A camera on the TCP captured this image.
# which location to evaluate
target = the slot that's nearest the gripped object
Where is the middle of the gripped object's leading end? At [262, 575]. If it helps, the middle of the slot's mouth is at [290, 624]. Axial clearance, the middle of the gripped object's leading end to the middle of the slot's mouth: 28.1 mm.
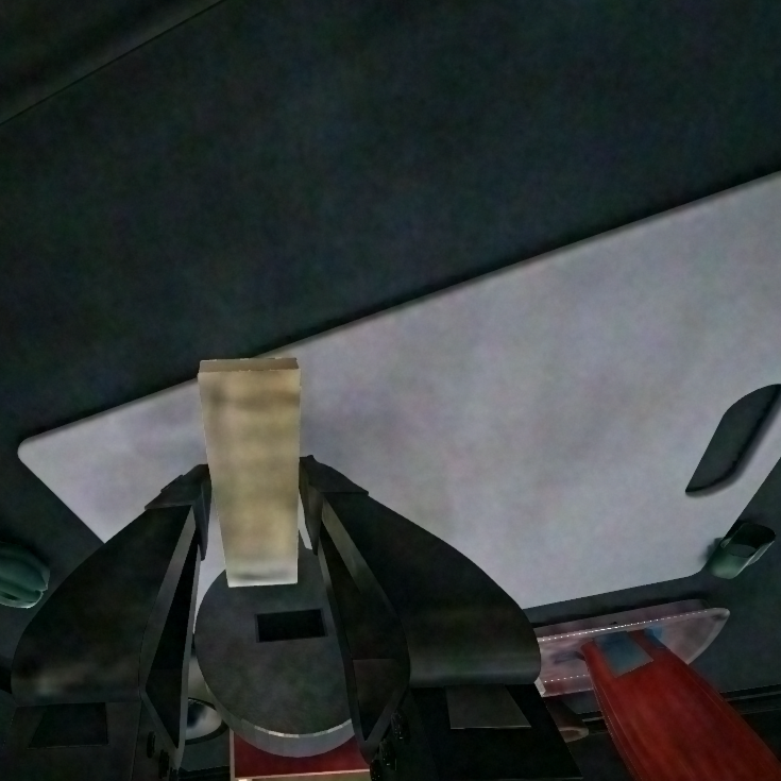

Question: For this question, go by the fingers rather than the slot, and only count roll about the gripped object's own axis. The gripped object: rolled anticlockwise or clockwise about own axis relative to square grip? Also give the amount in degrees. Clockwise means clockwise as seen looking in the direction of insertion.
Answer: 0 deg
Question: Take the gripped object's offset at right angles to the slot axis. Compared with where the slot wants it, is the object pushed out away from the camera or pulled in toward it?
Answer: Pushed out
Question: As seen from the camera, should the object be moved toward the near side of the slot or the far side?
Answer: near
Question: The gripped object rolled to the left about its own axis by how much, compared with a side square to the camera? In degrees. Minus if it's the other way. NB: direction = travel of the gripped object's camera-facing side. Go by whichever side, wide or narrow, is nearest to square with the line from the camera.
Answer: 0
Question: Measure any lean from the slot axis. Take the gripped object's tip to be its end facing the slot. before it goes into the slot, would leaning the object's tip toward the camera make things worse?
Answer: yes
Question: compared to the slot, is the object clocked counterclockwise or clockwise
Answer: clockwise
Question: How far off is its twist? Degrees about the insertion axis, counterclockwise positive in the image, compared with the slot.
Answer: -2
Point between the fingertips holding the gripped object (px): [254, 465]
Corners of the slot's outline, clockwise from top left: [256, 614], [320, 609], [325, 635], [258, 641]
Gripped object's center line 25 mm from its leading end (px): [259, 521]
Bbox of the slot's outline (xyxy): [256, 609, 325, 641]
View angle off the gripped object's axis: 44 deg
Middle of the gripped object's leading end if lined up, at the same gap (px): [290, 587]
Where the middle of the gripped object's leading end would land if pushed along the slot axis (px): [265, 613]
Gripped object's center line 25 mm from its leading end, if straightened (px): [259, 532]
